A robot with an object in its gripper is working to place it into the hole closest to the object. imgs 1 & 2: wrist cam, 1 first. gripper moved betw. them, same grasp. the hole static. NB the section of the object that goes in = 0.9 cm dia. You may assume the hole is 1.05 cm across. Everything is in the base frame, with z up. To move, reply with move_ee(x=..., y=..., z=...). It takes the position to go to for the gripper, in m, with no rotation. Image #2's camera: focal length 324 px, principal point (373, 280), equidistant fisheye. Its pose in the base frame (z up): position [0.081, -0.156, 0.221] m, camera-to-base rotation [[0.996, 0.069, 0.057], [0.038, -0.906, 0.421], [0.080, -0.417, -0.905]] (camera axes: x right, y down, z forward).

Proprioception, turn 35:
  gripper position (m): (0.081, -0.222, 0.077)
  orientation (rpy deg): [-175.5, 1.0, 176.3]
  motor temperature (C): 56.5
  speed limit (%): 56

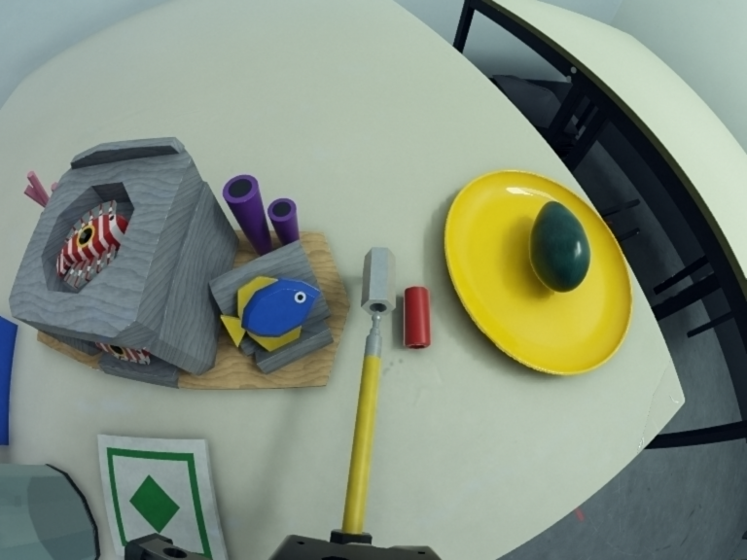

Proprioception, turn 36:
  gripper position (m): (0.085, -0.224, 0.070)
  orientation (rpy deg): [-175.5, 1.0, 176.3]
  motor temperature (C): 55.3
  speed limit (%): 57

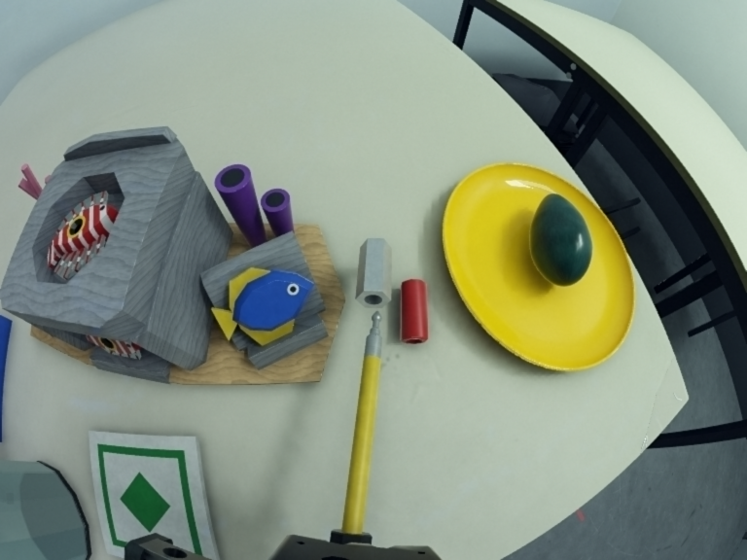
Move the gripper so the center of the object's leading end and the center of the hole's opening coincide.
move_ee(x=0.082, y=-0.217, z=0.071)
